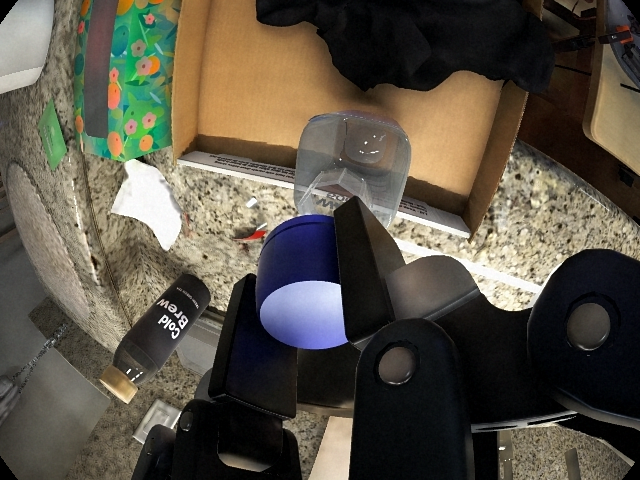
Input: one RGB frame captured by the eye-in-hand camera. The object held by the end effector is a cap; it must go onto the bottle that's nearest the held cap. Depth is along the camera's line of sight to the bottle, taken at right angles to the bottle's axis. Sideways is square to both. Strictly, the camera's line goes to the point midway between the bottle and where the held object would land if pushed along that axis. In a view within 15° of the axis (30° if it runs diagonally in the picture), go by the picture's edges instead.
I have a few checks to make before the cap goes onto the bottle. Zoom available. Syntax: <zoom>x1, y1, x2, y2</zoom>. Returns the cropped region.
<zoom>170, 160, 410, 400</zoom>
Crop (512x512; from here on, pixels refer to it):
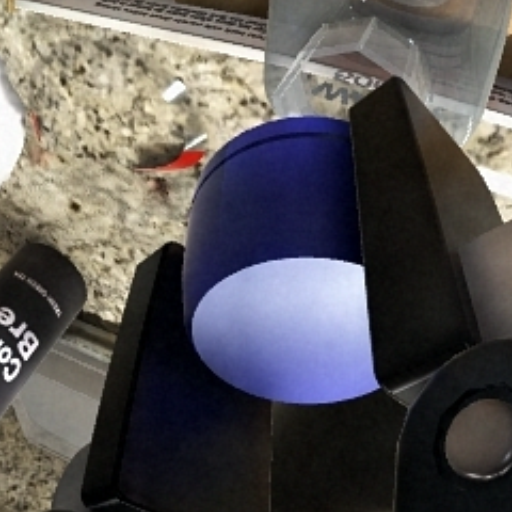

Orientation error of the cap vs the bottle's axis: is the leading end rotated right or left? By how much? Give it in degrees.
14 degrees left

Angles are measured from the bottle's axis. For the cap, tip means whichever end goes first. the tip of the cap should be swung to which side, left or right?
right

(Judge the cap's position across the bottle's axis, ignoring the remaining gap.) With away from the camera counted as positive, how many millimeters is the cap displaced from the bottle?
3.5 mm

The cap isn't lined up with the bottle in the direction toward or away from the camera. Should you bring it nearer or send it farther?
Nearer
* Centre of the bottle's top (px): (345, 115)
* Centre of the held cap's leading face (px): (308, 215)
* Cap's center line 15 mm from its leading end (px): (307, 298)
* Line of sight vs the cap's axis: 39 degrees
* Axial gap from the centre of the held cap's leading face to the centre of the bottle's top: 25.1 mm
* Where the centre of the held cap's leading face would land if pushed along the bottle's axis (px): (343, 134)
